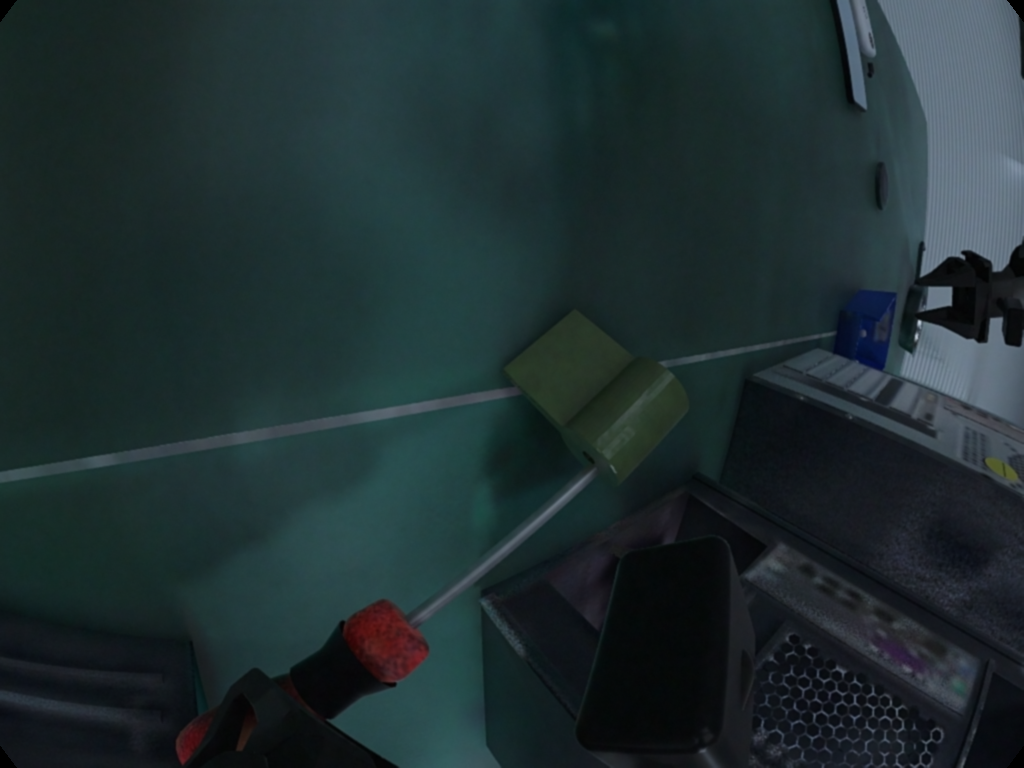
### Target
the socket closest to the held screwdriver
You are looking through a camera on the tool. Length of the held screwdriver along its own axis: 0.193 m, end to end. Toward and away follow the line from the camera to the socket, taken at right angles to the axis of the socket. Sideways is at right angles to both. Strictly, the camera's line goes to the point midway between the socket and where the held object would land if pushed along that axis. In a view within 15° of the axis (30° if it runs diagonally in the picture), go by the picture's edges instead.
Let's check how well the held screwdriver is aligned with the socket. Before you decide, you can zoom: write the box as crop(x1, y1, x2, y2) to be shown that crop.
crop(520, 430, 620, 530)
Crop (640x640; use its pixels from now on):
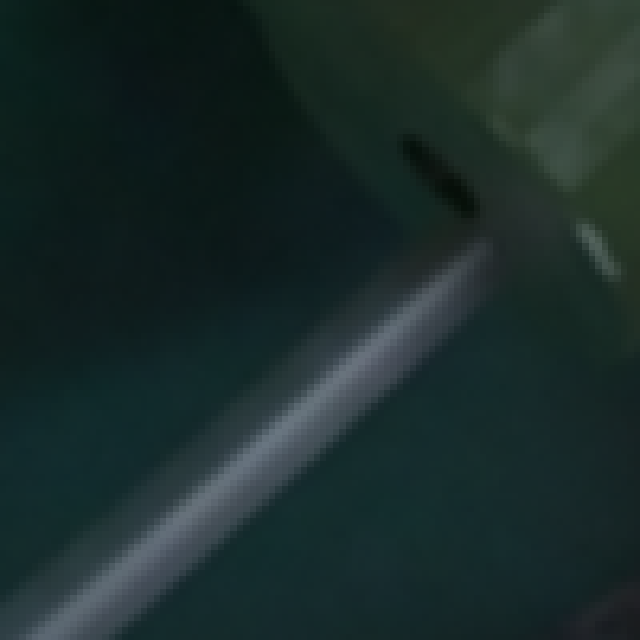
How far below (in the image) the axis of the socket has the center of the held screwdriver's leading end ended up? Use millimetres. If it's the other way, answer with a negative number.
+4.5
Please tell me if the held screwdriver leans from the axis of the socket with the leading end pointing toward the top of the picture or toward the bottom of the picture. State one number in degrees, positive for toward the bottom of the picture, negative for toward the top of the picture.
+1
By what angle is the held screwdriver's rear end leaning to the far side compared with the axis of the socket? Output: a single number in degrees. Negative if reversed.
-11
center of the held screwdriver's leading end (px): (475, 246)
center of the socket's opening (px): (439, 176)
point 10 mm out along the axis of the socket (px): (319, 291)
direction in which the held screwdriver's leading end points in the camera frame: [0.74, -0.54, 0.40]
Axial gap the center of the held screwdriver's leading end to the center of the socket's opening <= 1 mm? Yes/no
yes
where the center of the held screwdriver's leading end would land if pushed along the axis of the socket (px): (486, 235)
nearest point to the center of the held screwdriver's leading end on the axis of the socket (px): (427, 188)
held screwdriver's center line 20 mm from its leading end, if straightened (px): (233, 478)
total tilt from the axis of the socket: 11°
